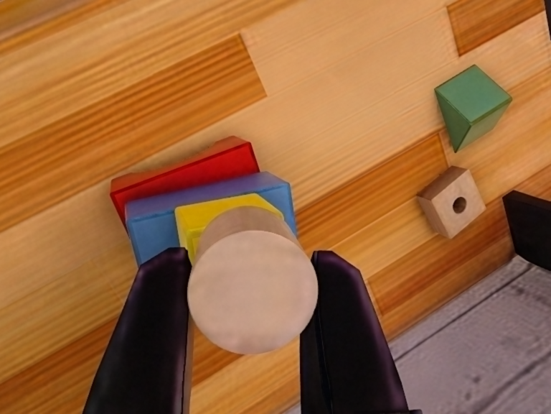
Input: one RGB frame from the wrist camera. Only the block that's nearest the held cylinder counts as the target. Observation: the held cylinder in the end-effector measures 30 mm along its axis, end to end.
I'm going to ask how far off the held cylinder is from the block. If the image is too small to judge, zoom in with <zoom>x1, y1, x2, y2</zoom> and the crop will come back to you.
<zoom>100, 130, 360, 390</zoom>
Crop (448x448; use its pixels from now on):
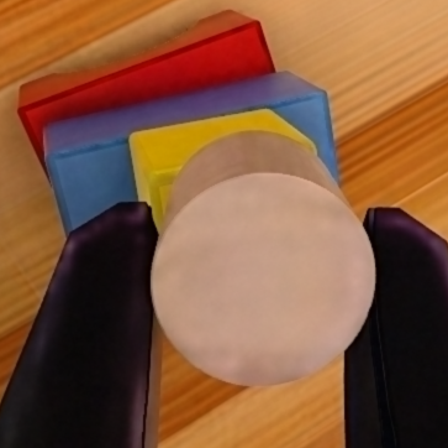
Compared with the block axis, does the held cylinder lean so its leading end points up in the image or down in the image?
down
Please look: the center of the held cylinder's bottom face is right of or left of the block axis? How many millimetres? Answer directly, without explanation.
0.6 mm left
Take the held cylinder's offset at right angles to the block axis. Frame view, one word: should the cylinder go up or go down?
down
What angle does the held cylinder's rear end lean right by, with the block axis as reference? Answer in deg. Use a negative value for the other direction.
-12.7
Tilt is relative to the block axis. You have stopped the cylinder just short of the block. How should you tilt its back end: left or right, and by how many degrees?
Right, 12.7°
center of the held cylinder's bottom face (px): (254, 214)
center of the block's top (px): (245, 236)
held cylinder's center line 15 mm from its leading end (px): (258, 244)
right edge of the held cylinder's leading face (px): (339, 209)
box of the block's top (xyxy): [147, 142, 331, 329]
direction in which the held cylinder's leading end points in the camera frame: [-0.11, -0.18, 0.98]
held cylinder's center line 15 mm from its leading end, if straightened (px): (281, 250)
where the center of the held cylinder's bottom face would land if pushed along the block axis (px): (241, 198)
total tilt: 13.5°
